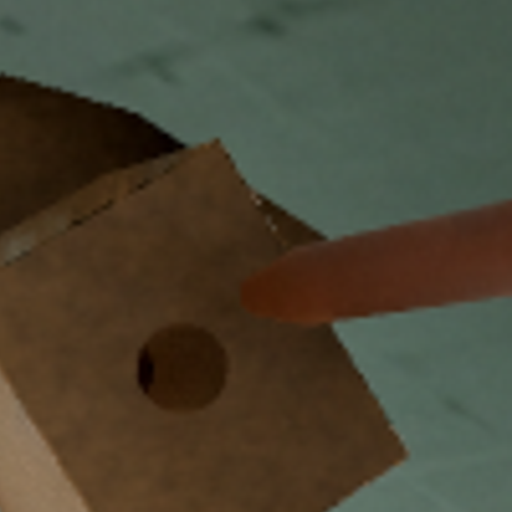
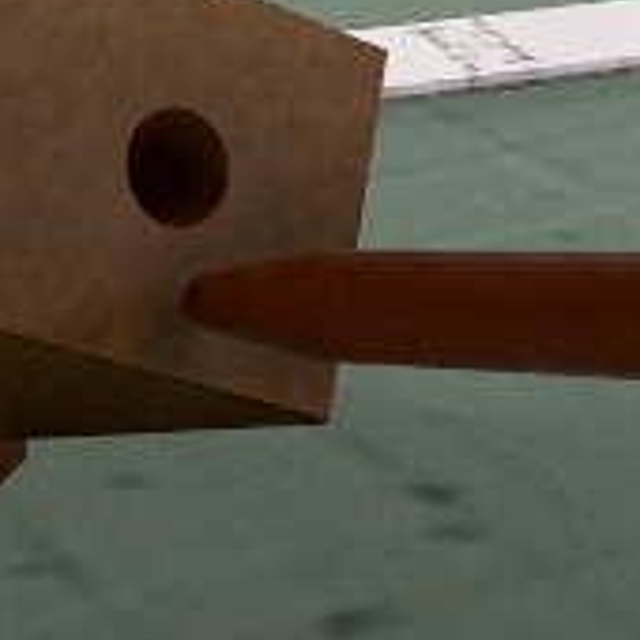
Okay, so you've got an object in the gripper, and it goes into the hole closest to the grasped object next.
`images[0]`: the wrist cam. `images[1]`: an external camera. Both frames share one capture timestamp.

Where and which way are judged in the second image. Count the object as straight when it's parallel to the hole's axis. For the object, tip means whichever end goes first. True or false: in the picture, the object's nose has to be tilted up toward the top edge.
False
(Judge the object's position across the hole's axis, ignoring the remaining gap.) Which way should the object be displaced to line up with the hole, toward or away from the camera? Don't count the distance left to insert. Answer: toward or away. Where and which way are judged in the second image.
away
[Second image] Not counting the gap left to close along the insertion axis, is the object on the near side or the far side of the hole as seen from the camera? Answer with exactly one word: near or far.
near
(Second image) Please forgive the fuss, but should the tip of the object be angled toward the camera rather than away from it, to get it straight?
Yes
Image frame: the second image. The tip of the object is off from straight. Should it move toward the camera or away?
toward
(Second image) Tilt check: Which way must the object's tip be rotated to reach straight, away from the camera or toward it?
The tip must be rotated 2° toward the camera.
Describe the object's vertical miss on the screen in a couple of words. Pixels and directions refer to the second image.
Too far down
